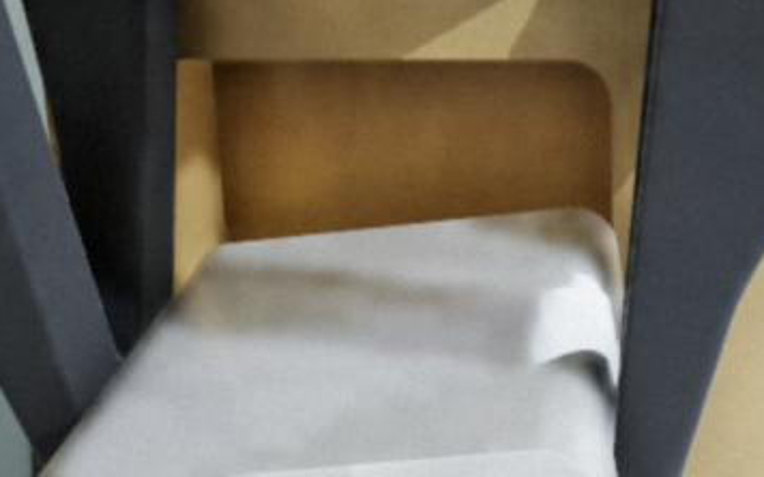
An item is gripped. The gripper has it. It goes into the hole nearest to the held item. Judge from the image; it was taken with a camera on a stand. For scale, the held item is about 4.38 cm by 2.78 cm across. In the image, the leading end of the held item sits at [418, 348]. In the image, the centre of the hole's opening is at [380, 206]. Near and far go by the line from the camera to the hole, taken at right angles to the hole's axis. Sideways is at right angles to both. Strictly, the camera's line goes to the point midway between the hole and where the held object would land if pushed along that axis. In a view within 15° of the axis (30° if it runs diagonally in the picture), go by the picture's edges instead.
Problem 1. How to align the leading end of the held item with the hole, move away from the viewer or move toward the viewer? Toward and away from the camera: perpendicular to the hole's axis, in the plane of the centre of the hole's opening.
toward

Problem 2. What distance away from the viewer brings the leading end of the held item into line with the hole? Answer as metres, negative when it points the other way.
-0.013

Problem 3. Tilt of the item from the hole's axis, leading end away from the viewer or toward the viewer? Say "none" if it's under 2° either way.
none

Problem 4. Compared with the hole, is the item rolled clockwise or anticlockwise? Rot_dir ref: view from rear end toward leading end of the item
anticlockwise

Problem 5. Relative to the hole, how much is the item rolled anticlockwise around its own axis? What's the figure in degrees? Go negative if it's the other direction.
7

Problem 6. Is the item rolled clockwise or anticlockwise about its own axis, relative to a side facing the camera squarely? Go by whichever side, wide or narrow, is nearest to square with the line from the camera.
anticlockwise
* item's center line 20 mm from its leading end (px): [386, 443]
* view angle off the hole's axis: 23°
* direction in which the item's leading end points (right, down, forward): [0.09, -0.25, 0.96]
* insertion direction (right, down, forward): [0.09, -0.27, 0.96]
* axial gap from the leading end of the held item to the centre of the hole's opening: 0.001 m
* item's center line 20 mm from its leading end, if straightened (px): [385, 447]
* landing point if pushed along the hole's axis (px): [420, 342]
